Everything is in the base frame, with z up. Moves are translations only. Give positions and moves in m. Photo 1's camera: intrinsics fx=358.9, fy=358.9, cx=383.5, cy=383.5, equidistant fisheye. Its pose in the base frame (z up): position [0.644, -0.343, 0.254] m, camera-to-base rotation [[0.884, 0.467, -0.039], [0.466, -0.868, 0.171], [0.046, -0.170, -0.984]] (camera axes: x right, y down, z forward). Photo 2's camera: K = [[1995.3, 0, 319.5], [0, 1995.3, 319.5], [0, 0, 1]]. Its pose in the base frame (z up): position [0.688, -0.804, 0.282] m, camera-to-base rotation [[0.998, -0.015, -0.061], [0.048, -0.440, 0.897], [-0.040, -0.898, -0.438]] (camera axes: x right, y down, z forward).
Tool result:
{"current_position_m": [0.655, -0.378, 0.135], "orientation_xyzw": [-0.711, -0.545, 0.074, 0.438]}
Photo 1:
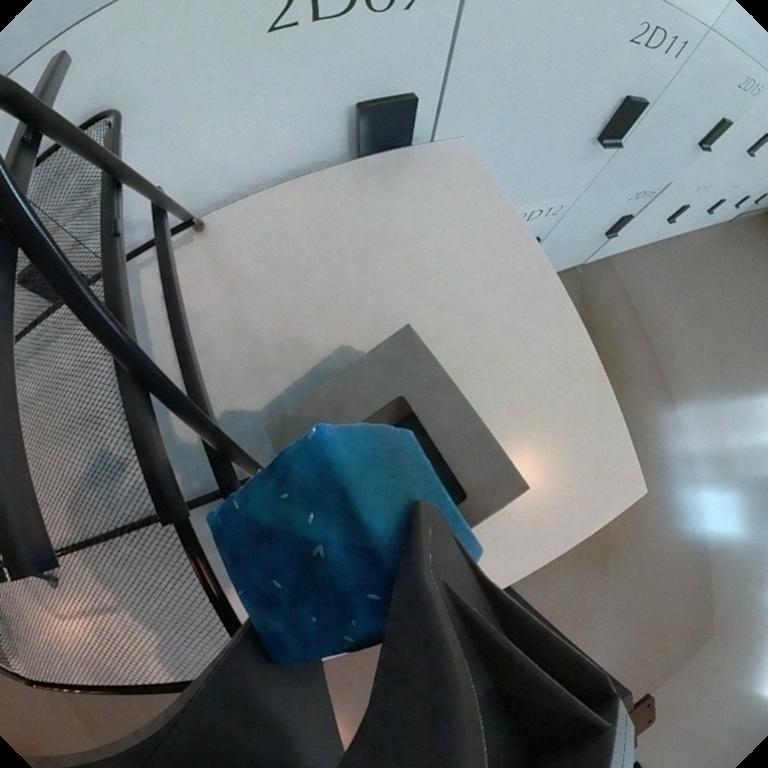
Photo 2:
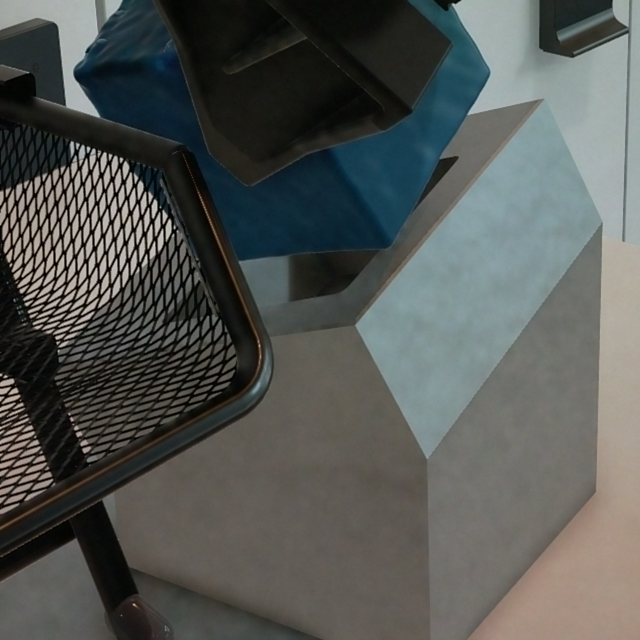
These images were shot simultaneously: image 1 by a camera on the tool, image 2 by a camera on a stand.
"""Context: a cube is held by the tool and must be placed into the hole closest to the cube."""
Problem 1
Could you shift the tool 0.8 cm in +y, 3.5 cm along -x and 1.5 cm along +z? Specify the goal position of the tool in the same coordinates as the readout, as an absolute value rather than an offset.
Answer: [0.620, -0.370, 0.150]
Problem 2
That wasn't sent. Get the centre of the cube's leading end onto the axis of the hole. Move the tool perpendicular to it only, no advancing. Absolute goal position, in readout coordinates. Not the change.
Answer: [0.638, -0.365, 0.127]
